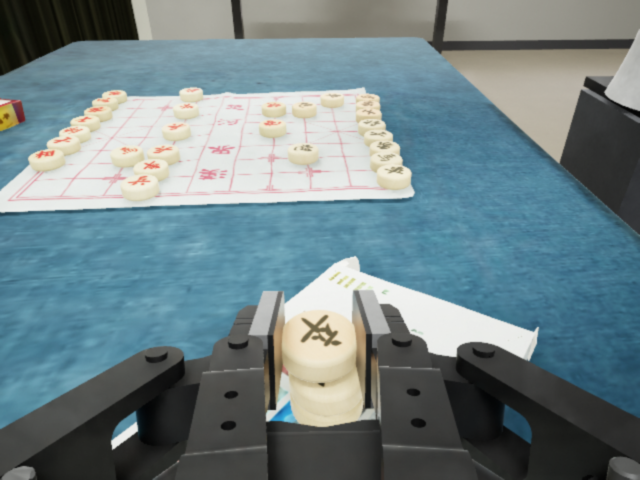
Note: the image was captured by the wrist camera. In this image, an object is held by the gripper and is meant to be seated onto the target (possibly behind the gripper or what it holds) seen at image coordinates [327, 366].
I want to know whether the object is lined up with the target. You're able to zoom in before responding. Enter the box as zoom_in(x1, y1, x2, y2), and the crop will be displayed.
zoom_in(260, 280, 400, 420)
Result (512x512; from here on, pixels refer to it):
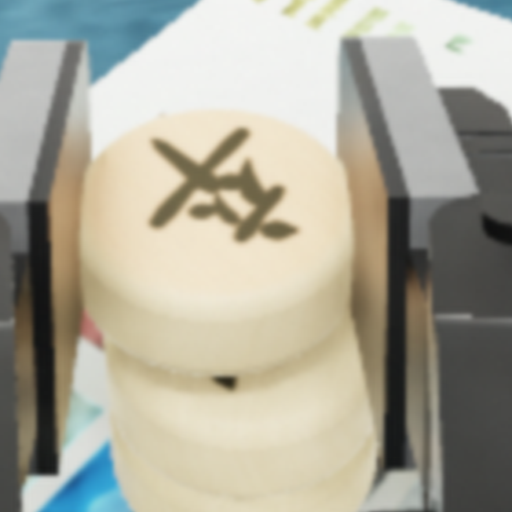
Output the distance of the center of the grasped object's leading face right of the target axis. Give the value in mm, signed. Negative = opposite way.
-2.6
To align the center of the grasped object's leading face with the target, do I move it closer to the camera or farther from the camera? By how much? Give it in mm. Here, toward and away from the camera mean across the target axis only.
2.9 mm closer
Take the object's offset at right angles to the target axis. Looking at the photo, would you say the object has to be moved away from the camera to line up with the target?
No
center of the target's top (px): (245, 315)
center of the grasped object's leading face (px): (216, 274)
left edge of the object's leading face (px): (76, 274)
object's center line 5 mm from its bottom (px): (215, 234)
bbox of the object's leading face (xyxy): [76, 178, 355, 384]
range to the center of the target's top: 16.0 cm
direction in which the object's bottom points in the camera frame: [0.00, 0.85, 0.53]
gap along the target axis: 2.2 mm
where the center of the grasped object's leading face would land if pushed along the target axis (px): (216, 291)
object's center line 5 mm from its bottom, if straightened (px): (215, 235)
